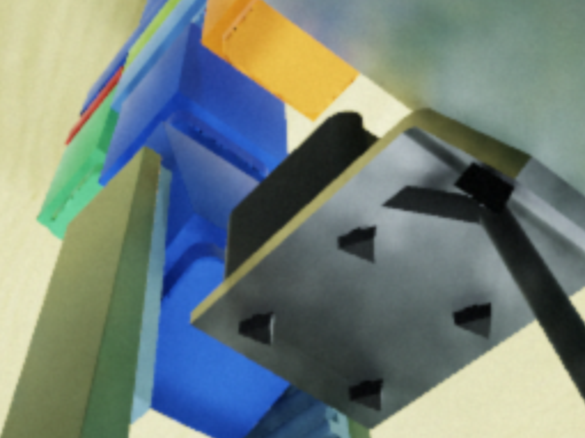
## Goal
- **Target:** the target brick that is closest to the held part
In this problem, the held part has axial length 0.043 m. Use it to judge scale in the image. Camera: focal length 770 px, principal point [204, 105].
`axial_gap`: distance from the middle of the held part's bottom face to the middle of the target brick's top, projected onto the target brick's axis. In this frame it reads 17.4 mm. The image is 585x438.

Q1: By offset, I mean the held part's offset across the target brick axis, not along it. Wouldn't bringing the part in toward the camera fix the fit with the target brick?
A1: No
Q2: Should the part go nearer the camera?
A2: No
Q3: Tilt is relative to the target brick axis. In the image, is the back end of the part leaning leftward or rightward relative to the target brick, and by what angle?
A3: Rightward, 12°
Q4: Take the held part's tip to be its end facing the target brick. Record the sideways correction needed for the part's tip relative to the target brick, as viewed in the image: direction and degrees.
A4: Right, 12°
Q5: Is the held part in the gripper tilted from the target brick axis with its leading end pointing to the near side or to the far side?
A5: far side
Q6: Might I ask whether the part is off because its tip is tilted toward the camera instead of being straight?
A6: No
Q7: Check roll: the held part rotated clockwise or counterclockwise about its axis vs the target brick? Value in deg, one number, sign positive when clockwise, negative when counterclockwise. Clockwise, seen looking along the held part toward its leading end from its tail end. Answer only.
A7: 0
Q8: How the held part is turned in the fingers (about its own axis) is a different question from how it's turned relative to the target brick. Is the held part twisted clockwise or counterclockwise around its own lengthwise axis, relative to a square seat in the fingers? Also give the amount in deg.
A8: 0°
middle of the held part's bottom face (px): [178, 221]
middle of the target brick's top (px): [190, 187]
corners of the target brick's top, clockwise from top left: [177, 114], [275, 181], [201, 253], [107, 193]
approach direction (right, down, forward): [0.06, -0.49, 0.87]
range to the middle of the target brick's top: 17.5 cm
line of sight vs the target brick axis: 36°
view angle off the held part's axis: 30°
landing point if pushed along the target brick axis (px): [185, 172]
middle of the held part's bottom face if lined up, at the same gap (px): [183, 236]
